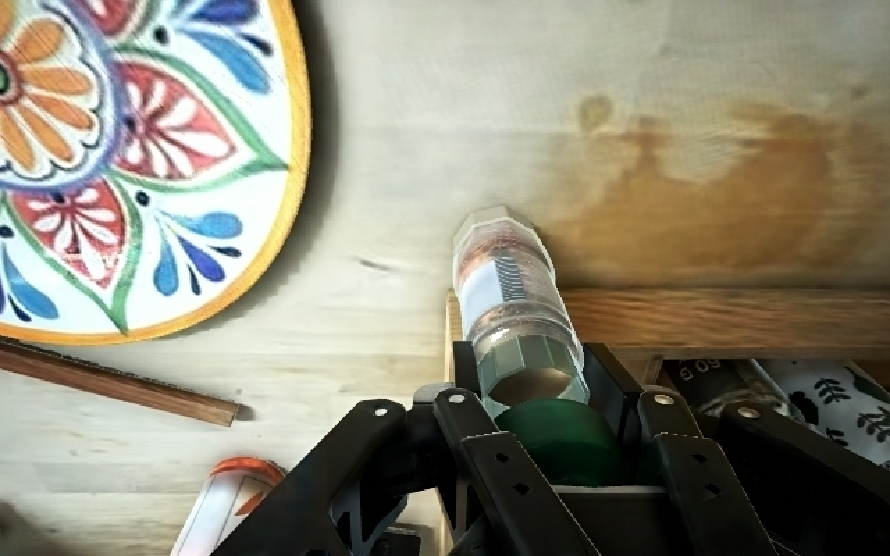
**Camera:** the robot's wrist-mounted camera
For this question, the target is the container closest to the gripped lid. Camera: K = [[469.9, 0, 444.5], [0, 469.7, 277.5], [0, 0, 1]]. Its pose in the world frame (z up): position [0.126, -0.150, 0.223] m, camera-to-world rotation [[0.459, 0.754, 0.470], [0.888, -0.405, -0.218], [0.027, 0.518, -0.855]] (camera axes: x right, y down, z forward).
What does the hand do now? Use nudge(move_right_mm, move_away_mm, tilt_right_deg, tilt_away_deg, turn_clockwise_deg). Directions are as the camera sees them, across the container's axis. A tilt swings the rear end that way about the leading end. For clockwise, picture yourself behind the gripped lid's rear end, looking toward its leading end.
nudge(0.1, -2.7, 0, 5, 0)

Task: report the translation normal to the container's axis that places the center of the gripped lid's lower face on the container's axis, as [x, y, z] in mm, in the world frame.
[-2.6, 0.7, 0.0]

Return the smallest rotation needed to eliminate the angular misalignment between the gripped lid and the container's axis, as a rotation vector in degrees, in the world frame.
[1, 5, 0]

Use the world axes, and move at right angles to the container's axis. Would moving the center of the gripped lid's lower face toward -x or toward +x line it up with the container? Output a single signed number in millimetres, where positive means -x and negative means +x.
2.6

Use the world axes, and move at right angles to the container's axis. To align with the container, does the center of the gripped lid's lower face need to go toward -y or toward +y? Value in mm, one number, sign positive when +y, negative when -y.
0.7

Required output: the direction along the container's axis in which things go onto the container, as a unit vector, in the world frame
[0.00, 0.00, -1.00]
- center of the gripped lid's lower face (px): (545, 450)
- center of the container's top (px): (534, 405)
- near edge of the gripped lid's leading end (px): (532, 399)
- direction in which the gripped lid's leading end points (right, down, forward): [0.00, -0.45, 0.89]
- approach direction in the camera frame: [-0.03, -0.52, 0.86]
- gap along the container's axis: 14.9 mm
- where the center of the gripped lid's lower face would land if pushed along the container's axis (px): (535, 411)
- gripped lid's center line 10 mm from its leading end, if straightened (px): (553, 481)
